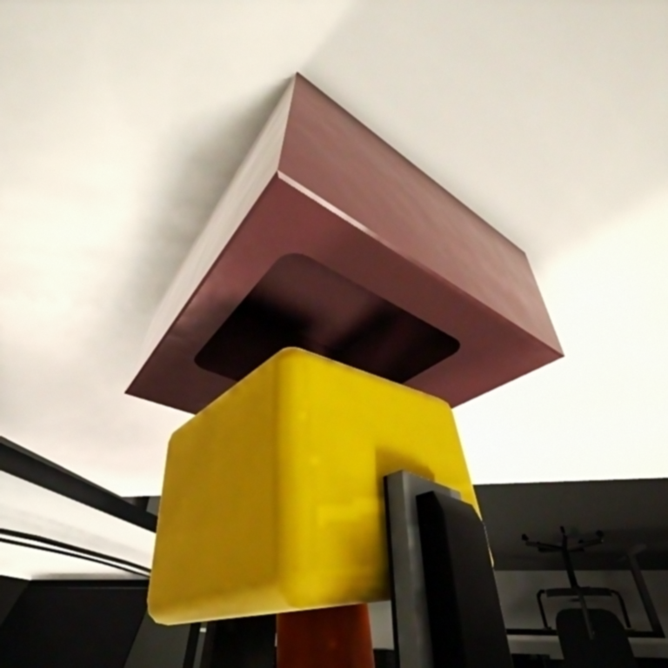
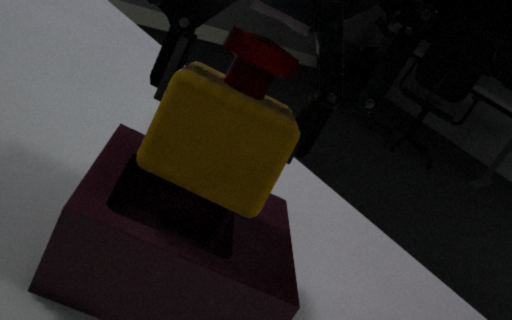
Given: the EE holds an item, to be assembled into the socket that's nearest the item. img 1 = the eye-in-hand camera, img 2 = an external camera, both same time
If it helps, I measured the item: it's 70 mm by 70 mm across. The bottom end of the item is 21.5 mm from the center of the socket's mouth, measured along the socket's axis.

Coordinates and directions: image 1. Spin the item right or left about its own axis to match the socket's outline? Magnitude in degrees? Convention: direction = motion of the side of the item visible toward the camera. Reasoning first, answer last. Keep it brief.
Across its leading end, its midline runs from (221, 390) to (376, 429)
Matched to the socket, that would run from (217, 394) to (381, 427)
So it's rolled about 5° right
Answer: Left, 5°
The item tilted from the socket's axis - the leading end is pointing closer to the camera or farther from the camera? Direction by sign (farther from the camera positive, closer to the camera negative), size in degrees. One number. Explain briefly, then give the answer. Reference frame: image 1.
If it were straight, the item would be seen about 63° from end-on
It's seen about 67° from end-on
Its rear end leans 67 - 63 = 4° farther from the camera, so its leading end points closer to the camera
Answer: -4
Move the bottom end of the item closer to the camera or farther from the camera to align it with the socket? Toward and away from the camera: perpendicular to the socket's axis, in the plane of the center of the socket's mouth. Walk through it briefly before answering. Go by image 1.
Image 1: leading end at (309, 412), socket at (322, 355)
Image 2: leading end at (200, 176), socket at (178, 202)
Let g be the gap along the axis, d the offset away from image 1's camera, and s the offset to the right in image 1
s ≈ -3.1 mm
In image 1 it looks 19.6 mm out along the axis: 0.82 g + 0.57 d + 0.01 s = 19.6
In image 2 it looks 4.6 mm across the axis (right is positive): 0.78 d - 0.63 s = 4.6
Solving: g = 21.6 mm, d = 3.4 mm
Answer: Closer
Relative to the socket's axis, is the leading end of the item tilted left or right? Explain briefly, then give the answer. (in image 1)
Leading end at (309, 412)
50 mm back along its center line: (320, 585)
If it were straight, that would be at (298, 585)
The difference has a component of 22.8 px right
At about 3.75 px/mm, that's 22.8 / 3.75 = 6.1 mm
Its rear end leans asin(6.1 / 50) = 7° that way, so its leading end points left
Answer: Left
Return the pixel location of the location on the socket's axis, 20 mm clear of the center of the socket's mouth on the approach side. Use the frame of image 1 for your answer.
(319, 404)
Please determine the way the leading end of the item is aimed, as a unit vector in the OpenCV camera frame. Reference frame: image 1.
[-0.09, -0.83, 0.55]
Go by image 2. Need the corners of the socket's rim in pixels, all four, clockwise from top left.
(133, 151), (235, 197), (231, 262), (103, 207)
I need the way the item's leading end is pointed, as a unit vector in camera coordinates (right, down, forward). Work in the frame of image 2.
[-0.45, 0.86, 0.23]
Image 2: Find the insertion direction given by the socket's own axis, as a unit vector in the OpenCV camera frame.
[-0.46, 0.81, 0.36]
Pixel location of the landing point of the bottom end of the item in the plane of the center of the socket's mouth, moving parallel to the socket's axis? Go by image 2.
(185, 205)
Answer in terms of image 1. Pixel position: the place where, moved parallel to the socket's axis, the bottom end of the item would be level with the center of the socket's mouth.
(313, 359)
